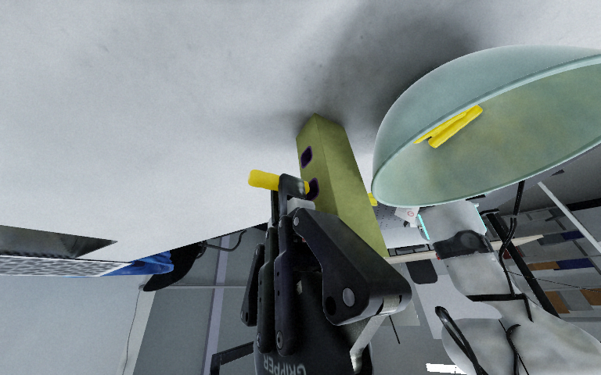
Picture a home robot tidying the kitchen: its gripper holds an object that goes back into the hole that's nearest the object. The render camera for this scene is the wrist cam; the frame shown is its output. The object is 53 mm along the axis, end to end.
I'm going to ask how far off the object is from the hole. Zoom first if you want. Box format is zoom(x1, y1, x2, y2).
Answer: zoom(250, 140, 350, 240)
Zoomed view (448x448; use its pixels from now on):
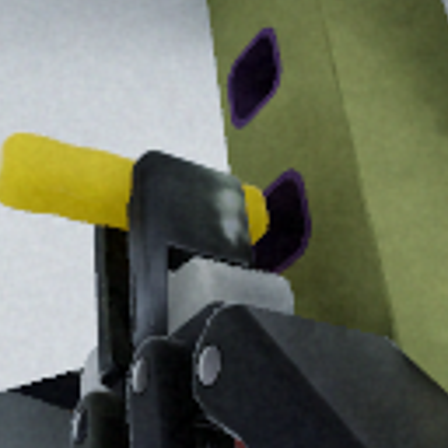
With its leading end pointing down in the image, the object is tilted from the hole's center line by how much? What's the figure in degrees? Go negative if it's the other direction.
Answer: -1
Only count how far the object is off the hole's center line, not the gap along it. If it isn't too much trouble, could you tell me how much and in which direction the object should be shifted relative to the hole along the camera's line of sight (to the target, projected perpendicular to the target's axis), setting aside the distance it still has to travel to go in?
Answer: 3 mm away from the camera
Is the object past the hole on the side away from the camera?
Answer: No
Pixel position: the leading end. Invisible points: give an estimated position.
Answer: (256, 221)
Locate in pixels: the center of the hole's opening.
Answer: (277, 226)
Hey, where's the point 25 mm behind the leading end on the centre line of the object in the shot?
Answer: (144, 197)
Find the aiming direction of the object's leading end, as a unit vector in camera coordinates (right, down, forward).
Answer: [0.85, 0.19, 0.50]
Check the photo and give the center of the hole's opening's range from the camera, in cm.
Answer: 16.9 cm
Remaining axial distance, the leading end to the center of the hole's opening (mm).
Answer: 7 mm
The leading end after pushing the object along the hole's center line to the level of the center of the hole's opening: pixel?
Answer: (284, 228)
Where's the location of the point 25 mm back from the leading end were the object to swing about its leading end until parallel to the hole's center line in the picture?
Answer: (145, 194)
